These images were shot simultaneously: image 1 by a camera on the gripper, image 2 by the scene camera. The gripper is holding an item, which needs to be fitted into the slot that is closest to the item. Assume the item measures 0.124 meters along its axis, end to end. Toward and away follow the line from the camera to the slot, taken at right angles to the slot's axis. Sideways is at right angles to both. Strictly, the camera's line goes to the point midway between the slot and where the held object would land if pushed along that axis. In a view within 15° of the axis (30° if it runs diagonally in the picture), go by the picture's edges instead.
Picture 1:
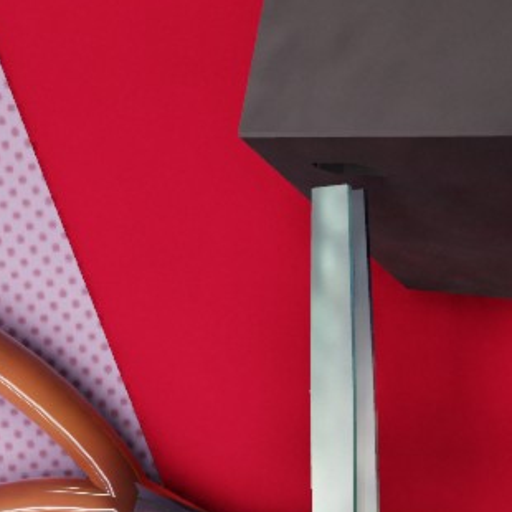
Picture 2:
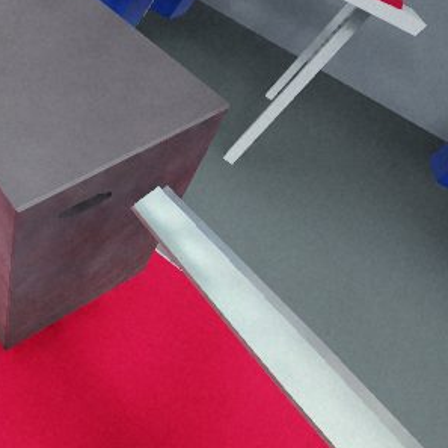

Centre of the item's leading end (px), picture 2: [147, 194]
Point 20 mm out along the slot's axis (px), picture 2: [183, 325]
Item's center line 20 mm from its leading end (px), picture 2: [268, 328]
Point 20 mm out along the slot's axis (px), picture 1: [318, 316]

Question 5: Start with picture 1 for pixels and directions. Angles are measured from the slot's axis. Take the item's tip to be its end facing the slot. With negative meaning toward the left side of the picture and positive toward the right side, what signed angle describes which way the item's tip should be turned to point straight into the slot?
+14°
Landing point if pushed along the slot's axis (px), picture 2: [118, 163]
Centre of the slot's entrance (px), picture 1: [348, 169]

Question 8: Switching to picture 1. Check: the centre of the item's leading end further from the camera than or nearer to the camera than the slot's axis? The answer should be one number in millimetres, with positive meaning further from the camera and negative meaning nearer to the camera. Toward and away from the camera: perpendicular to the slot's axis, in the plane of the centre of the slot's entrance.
-9.0

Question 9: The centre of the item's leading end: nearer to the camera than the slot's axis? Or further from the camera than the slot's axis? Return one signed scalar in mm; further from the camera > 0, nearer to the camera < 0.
-9.0
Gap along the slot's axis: 6.0 mm
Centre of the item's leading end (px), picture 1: [339, 186]
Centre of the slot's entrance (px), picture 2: [85, 205]

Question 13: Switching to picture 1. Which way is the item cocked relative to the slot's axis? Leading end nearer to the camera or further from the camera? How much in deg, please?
7° nearer

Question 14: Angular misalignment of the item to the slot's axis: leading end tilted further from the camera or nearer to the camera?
Nearer
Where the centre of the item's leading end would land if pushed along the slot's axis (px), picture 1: [349, 137]
